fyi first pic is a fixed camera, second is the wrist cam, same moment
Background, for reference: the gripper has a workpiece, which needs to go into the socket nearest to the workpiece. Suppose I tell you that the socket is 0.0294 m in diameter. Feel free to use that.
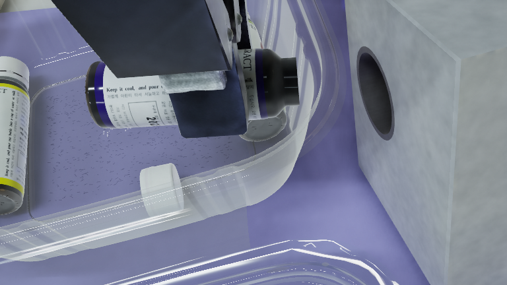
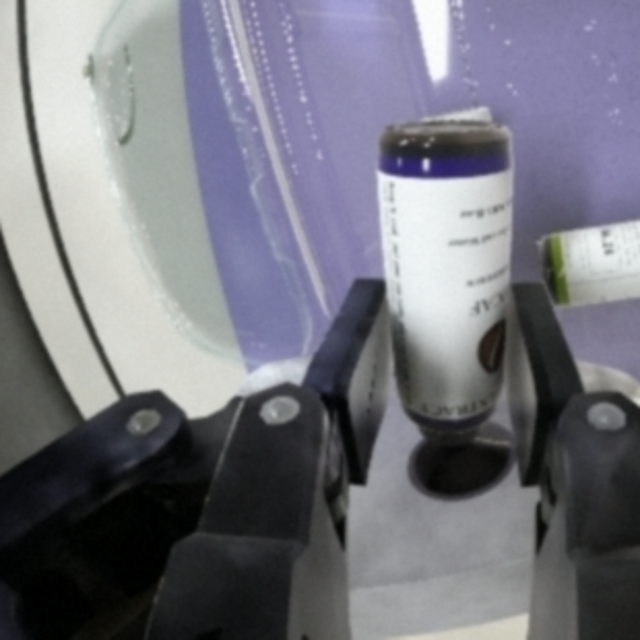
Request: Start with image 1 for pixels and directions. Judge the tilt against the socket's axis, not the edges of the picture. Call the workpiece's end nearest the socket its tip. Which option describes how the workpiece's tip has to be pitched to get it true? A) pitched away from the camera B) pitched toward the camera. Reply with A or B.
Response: A
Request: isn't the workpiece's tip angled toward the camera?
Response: yes
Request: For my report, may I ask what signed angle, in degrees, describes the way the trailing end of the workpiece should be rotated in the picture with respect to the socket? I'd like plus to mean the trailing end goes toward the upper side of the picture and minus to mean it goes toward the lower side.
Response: -12°
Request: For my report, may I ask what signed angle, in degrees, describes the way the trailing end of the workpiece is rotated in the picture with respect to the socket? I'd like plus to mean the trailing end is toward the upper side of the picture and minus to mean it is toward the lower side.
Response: +12°
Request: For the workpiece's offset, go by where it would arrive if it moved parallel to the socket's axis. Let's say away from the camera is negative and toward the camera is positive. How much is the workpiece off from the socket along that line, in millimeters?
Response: +5 mm
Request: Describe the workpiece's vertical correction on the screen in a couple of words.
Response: Move it down
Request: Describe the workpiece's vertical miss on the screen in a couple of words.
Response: Too far up
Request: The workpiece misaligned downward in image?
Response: No
